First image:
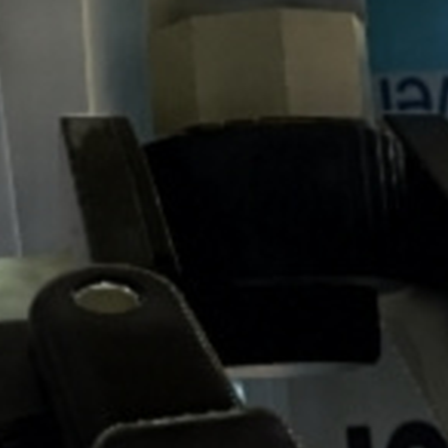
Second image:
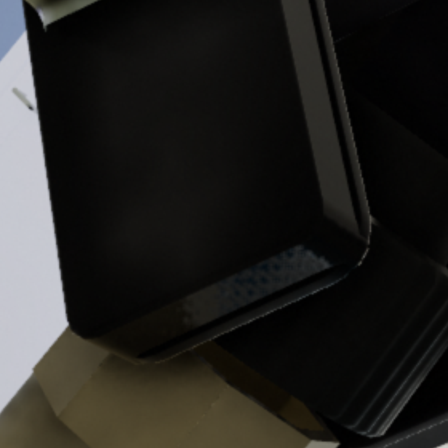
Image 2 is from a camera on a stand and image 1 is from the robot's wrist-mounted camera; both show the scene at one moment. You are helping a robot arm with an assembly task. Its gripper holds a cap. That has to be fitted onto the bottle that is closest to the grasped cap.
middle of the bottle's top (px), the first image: (265, 133)
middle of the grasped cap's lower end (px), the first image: (260, 151)
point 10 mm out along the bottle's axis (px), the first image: (275, 237)
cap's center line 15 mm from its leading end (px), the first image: (274, 309)
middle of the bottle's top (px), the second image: (229, 356)
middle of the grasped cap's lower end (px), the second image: (238, 335)
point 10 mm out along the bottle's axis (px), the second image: (310, 257)
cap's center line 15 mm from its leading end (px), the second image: (352, 180)
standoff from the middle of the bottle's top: 2 mm
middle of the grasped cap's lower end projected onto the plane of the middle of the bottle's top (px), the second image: (224, 352)
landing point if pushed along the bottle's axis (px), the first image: (258, 133)

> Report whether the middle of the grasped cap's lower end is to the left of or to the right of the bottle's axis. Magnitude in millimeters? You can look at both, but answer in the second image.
1 mm left

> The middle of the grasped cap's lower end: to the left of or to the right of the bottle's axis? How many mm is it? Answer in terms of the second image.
1 mm left

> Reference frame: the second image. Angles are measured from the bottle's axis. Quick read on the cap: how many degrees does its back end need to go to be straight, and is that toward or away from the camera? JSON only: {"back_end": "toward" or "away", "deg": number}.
{"back_end": "toward", "deg": 2}

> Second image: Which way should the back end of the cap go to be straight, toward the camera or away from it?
Toward the camera, by 2°.

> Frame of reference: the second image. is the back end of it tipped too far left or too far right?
left

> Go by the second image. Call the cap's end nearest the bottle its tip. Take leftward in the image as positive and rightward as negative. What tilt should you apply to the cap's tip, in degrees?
3°

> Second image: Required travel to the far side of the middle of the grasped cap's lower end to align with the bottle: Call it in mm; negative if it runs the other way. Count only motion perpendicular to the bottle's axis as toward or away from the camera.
1
